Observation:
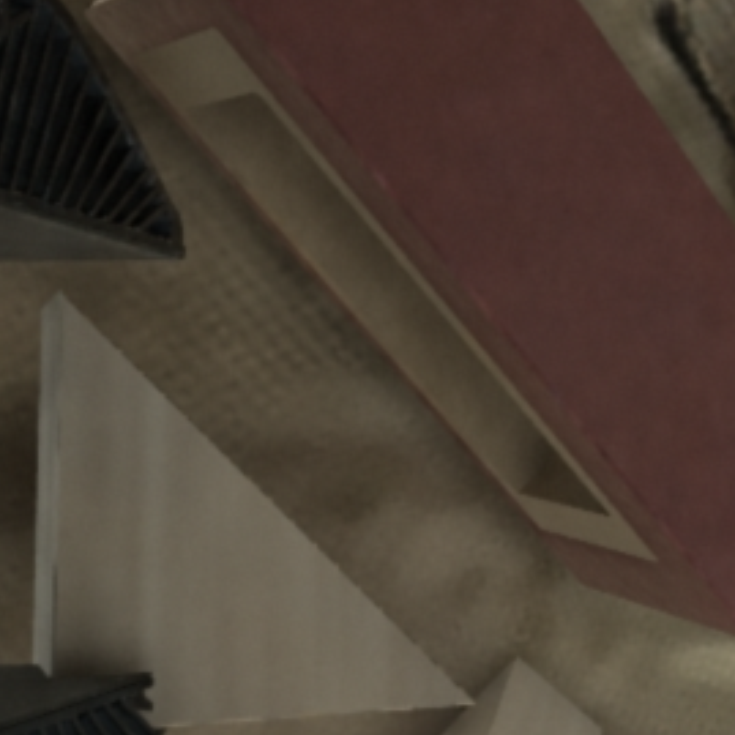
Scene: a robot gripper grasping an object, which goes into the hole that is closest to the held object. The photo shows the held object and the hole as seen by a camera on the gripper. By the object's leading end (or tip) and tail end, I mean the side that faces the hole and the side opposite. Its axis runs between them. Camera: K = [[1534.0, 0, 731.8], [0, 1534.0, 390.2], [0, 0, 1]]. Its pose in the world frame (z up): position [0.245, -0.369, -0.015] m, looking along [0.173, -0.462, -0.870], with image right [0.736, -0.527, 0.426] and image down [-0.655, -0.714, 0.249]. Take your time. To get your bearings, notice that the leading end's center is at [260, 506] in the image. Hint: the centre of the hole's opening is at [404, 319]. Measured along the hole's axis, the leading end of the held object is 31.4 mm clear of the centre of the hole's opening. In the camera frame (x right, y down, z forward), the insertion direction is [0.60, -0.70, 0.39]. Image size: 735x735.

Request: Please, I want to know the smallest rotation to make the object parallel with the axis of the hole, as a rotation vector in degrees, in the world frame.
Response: [0, 1, 1]
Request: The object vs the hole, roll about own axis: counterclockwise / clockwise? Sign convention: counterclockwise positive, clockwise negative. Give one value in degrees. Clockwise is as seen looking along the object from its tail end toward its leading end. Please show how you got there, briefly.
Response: Across its leading end, its midline runs from [50, 299] to [448, 692]
Matched to the hole, that would run from [59, 298] to [431, 683]
So it's rolled about 10° counterclockwise
Answer: 10
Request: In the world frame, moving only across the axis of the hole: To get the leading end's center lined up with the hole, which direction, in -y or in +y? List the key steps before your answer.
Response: Move down in the image ≈ -4.0 mm, along [0.09, -0.94, 0.32]
Move away from the camera ≈ 1.7 mm, along [-0.24, -0.33, -0.91]
y: -4.0 × -0.94 + 1.7 × -0.33 = 3.2 mm
Answer: +y
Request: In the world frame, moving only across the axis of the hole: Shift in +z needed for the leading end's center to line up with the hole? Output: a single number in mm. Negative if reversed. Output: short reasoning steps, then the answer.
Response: Move down in the image ≈ -4.0 mm, along [0.09, -0.94, 0.32]
Move away from the camera ≈ 1.7 mm, along [-0.24, -0.33, -0.91]
z: -4.0 × 0.32 + 1.7 × -0.91 = -2.8 mm
Answer: -2.8
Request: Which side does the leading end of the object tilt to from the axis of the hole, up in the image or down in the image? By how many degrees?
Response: 1° down
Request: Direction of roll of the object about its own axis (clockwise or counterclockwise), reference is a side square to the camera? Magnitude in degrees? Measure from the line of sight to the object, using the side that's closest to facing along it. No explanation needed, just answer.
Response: 9° clockwise
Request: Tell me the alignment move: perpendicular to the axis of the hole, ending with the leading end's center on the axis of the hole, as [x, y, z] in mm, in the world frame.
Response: [-0.7, 3.2, -2.8]
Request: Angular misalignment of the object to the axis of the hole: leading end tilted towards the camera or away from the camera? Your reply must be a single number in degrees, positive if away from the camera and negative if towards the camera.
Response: -1
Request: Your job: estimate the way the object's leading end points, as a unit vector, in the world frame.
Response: [0.97, -0.01, -0.23]
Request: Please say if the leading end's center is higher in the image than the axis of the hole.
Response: no
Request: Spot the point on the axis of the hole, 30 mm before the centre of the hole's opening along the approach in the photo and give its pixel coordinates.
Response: [243, 478]
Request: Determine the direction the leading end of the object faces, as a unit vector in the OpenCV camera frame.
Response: [0.62, -0.69, 0.38]
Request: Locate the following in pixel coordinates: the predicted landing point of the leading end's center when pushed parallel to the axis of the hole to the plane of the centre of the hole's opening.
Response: [429, 337]
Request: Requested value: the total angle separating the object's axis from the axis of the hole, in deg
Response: 1
